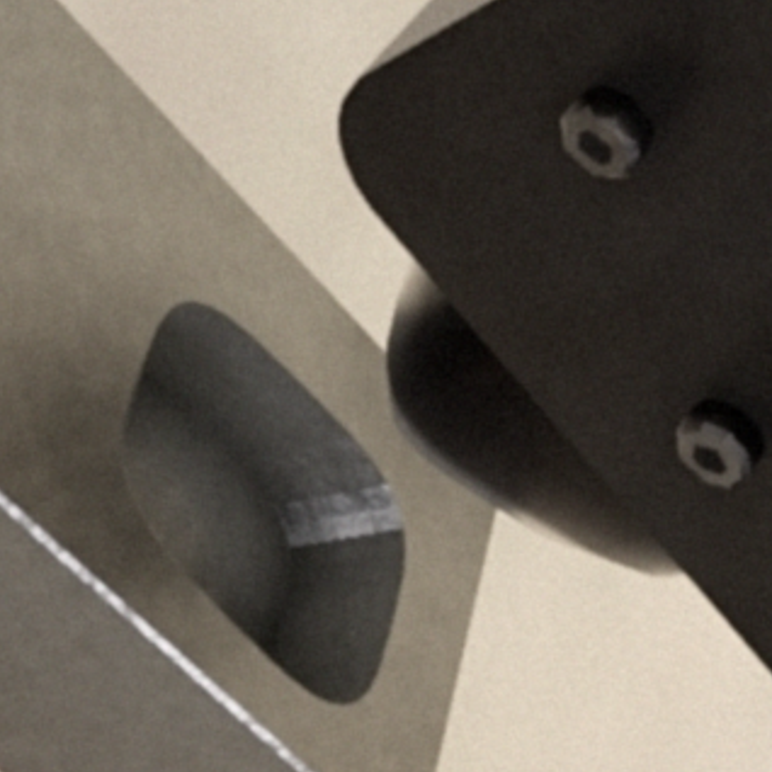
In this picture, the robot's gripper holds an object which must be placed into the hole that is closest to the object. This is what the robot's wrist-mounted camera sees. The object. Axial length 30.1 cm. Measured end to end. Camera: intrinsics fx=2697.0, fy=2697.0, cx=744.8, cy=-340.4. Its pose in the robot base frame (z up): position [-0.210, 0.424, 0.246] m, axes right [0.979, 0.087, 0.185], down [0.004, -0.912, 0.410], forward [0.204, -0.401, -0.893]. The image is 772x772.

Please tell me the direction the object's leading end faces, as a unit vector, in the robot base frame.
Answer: [-0.53, -0.74, -0.42]

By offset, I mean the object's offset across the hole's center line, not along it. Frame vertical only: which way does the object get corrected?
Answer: Toward the bottom

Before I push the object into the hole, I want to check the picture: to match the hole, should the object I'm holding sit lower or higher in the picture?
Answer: lower

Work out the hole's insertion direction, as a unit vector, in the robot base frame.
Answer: [-0.78, -0.49, -0.40]

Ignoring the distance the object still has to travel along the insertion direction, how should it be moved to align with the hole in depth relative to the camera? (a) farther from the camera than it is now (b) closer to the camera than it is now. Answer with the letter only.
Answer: b

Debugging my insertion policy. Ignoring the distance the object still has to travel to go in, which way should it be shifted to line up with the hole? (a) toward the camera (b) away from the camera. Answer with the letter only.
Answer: a

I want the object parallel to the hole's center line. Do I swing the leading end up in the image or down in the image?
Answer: up

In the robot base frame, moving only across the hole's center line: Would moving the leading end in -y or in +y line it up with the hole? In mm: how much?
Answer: +y, 7 mm

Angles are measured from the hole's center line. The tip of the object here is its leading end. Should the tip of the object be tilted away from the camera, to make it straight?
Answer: No

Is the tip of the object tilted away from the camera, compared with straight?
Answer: Yes

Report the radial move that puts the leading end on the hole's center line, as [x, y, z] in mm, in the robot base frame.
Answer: [-11.1, 7.0, 13.0]

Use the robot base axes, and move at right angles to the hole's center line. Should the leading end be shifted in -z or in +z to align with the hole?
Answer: +z

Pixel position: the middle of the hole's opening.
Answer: [272, 501]

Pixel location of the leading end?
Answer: [500, 436]

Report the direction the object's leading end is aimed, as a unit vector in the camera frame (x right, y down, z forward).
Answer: [-0.66, 0.50, 0.57]

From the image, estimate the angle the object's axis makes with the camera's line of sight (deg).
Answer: 43°

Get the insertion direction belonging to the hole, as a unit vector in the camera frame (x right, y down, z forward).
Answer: [-0.88, 0.27, 0.40]

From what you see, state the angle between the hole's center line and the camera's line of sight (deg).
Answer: 53°

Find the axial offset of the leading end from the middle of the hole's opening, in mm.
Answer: 14 mm

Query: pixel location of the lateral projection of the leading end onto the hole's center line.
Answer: [395, 478]

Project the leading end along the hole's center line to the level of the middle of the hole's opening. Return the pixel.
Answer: [383, 458]
